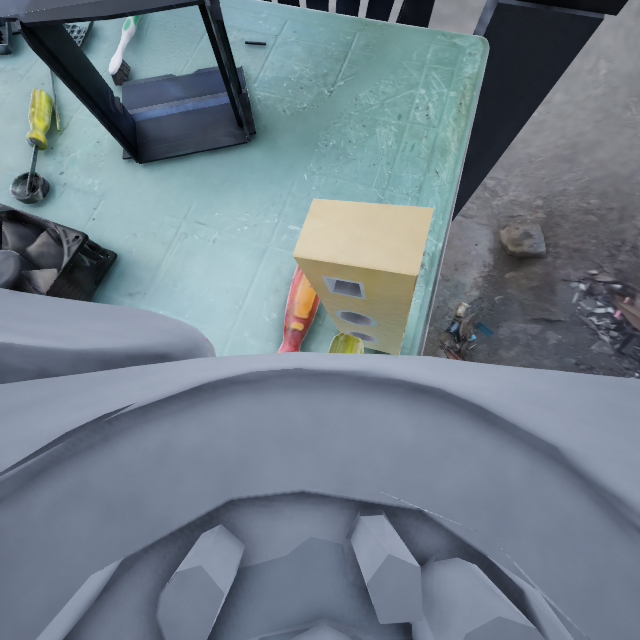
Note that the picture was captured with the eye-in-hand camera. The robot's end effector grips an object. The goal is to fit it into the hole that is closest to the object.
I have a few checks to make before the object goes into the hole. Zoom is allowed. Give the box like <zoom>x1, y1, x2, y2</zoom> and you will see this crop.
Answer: <zoom>320, 270, 420, 370</zoom>
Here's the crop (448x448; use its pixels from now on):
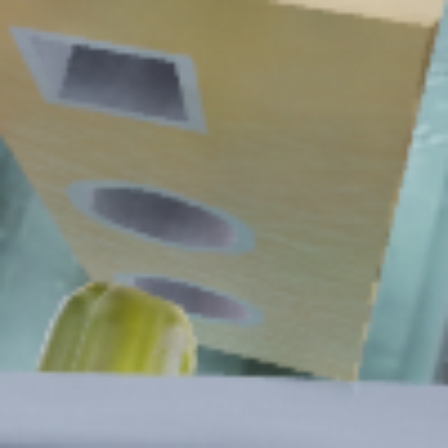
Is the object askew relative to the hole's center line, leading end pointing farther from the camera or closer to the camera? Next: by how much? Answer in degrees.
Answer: Farther, 3°
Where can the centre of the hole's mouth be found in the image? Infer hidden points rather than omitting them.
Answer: [159, 218]
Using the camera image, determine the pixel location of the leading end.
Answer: [135, 301]
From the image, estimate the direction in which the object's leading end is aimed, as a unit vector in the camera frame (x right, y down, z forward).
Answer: [0.31, -0.91, 0.28]
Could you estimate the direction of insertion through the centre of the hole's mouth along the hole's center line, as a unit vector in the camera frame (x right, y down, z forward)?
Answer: [0.29, -0.93, 0.24]
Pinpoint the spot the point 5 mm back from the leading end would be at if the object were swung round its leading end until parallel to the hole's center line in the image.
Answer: [125, 338]
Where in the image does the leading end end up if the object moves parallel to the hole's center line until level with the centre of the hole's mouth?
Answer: [164, 198]
